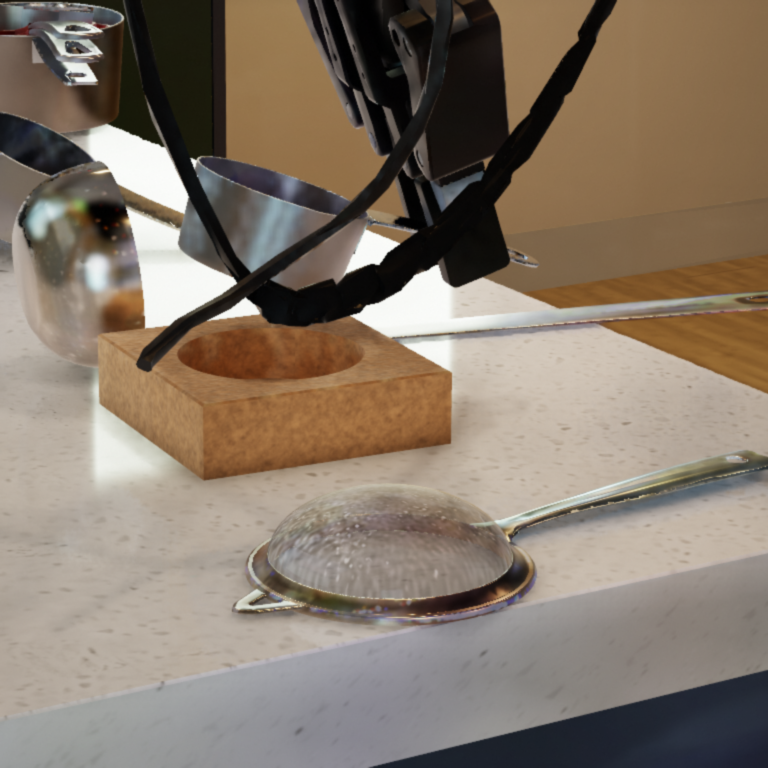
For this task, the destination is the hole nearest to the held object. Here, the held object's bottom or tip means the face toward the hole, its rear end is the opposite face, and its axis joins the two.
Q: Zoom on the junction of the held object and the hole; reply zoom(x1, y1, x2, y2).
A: zoom(0, 40, 380, 420)
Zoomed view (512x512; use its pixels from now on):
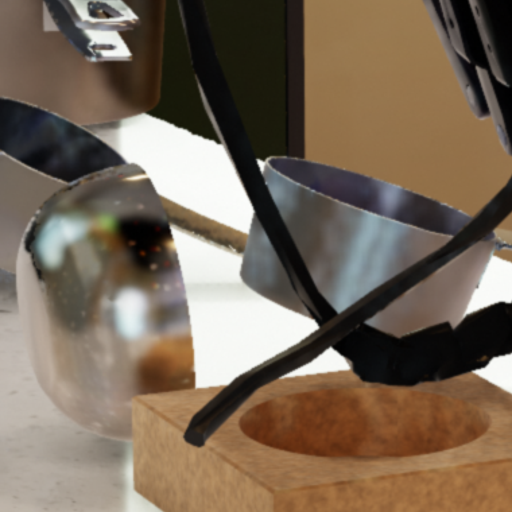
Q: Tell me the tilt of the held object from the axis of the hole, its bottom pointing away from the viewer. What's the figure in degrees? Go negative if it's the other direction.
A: -5
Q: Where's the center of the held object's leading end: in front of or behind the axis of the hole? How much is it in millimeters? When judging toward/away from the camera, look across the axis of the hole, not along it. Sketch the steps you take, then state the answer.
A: Bottom at [344, 311], hole at [365, 422]
Gap along the axis ≈ 21.5 mm
Pushed straight in, it lands at [345, 401]
Its miss has a component of 20.2 px away from the viewer
Scale that way ≈ 1.22 px/mm
Offset = 20.2 / 1.22 = 16.6 mm
Final answer: behind, 16.6 mm
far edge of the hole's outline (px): [365, 387]
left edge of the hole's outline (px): [238, 422]
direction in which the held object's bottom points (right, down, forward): [-0.32, 0.93, 0.19]
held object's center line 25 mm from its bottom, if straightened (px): [344, 204]
